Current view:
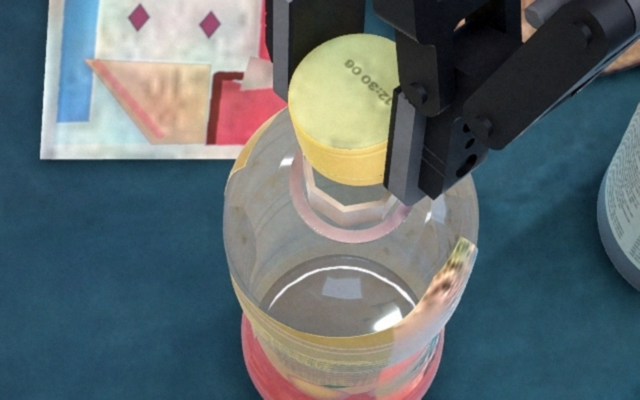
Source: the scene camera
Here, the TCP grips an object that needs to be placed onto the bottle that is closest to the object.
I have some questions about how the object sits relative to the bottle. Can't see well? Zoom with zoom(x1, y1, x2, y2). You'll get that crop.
zoom(230, 0, 520, 290)
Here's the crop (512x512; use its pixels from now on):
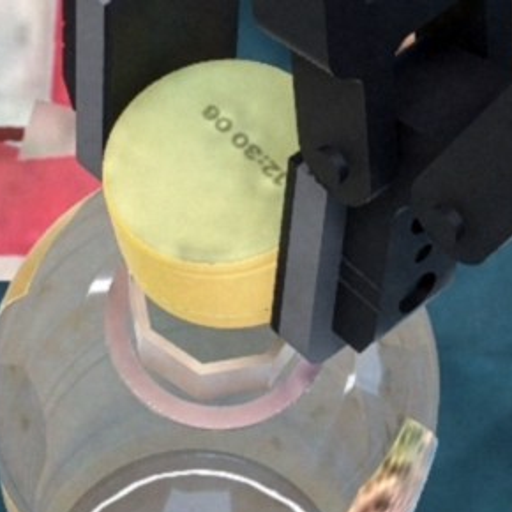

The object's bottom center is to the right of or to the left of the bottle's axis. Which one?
Right

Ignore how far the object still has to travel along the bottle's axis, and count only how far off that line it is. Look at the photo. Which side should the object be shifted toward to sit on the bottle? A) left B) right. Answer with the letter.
A

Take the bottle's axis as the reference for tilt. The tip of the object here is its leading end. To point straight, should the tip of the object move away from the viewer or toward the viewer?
away

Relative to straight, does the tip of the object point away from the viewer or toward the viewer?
toward

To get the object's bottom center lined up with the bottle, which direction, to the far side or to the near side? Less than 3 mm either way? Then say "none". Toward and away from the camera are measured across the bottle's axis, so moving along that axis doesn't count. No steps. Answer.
none

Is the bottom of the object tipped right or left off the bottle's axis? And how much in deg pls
Right, 9.5 degrees

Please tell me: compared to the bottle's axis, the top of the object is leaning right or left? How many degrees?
Left, 9.5 degrees

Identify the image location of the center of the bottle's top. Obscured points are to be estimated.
[220, 286]

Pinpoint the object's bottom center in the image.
[237, 224]

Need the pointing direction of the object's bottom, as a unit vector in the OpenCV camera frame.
[0.15, 0.45, 0.88]

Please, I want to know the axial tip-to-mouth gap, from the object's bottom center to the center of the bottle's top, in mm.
24 mm

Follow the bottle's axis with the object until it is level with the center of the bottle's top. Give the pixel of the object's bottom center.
[233, 279]

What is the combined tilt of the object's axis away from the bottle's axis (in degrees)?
14.1 degrees
